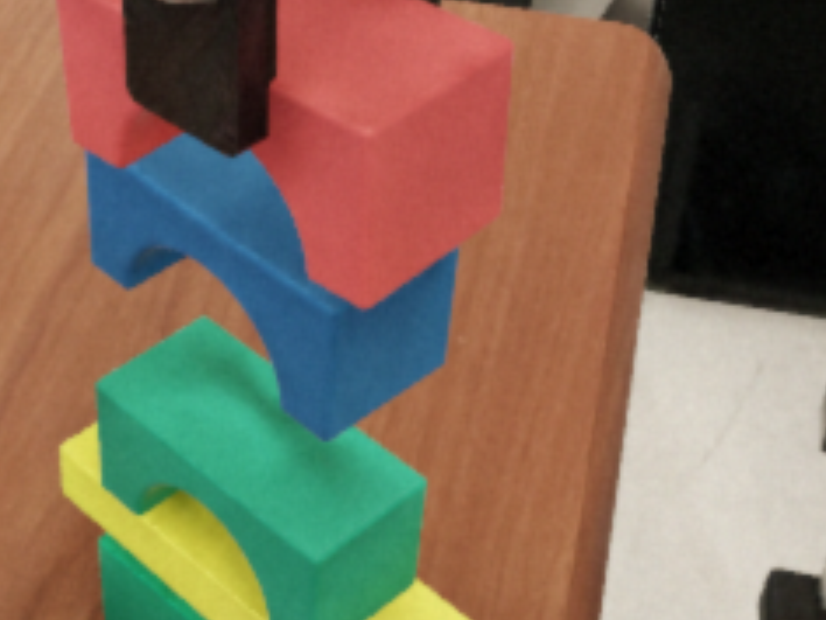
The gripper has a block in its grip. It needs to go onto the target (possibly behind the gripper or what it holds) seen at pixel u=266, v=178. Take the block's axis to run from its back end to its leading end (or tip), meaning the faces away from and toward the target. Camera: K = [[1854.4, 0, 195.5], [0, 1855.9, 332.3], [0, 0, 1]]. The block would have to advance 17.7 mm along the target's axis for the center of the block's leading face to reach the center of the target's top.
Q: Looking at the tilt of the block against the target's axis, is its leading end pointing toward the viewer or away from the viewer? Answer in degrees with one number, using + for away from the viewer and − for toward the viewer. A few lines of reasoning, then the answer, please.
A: Leading end at (278, 179)
10 mm back along its center line: (277, 122)
If it were straight, that would be at (280, 124)
The difference has a component of 1.8 px away from the viewer
At about 4.19 px/mm, that's 1.8 / 4.19 = 0.4 mm
Its back end leans asin(0.4 / 10) = 2° that way, so its leading end points toward the viewer
=> -2
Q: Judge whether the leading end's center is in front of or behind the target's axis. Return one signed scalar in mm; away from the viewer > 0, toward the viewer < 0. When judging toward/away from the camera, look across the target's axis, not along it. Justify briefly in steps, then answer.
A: Leading end at (278, 179), target at (266, 178)
Gap along the axis ≈ 17.7 mm
Pushed straight on, it lands at (275, 270)
Its miss has a component of 92.0 px toward the viewer
Scale that way ≈ 4.06 px/mm
Offset = 92.0 / 4.06 = 22.7 mm
=> -22.7
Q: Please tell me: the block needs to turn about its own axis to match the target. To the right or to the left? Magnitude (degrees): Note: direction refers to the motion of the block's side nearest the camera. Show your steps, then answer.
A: Across its leading end, its midline runs from (139, 103) to (437, 265)
Matched to the target, that would run from (146, 99) to (430, 270)
So it's rolled about 3° to the right
=> 3° left
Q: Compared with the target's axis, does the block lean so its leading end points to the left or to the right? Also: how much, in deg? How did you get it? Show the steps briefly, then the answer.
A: Leading end at (278, 179)
10 mm back along its center line: (277, 122)
If it were straight, that would be at (280, 124)
The difference has a component of 3.0 px to the left
At about 7.02 px/mm, that's 3.0 / 7.02 = 0.4 mm
Its back end leans asin(0.4 / 10) = 2° that way, so its leading end points to the right
=> 2° right
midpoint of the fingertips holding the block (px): (285, 71)
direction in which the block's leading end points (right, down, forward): [0.04, 0.76, 0.65]
